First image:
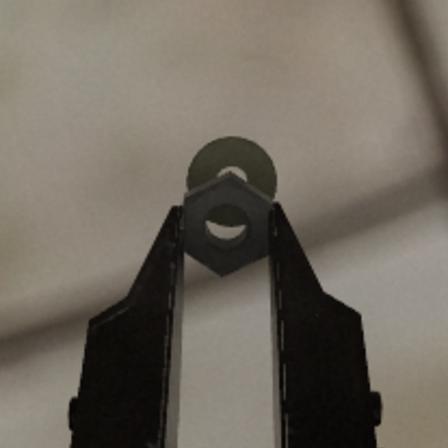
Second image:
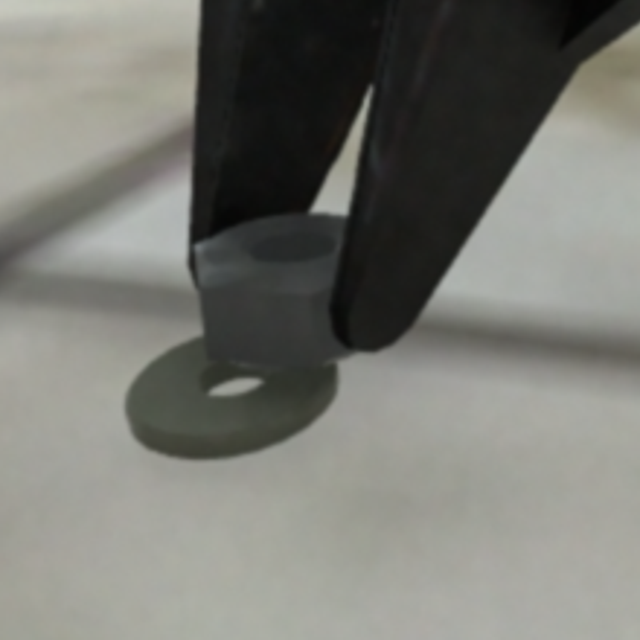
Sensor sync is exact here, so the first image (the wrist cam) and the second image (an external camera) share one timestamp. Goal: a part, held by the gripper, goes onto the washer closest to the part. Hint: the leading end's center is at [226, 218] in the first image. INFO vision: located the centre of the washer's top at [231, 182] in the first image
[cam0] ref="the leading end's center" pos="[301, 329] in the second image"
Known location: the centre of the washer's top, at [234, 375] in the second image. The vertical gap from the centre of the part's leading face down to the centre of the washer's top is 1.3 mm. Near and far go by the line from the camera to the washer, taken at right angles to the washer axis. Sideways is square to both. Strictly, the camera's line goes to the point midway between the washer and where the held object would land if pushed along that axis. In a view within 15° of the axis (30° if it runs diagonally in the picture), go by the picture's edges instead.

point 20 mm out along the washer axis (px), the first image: [228, 195]
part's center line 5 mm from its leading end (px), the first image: [226, 224]
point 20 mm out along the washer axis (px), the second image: [198, 143]
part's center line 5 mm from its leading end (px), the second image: [296, 275]
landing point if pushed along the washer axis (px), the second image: [302, 342]
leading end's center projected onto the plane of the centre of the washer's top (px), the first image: [226, 217]
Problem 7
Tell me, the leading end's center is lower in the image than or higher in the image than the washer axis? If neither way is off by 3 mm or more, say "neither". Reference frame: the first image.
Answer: lower
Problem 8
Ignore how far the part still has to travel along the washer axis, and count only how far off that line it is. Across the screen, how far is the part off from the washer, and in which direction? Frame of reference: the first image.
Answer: 0.8 mm to the left
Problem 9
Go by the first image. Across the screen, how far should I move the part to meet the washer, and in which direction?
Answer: 0.8 mm to the right
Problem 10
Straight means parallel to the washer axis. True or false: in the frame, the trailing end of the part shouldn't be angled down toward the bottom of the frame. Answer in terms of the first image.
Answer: True
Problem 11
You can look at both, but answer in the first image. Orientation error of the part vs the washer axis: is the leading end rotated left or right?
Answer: left
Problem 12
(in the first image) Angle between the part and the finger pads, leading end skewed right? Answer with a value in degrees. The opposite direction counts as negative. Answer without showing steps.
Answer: 0
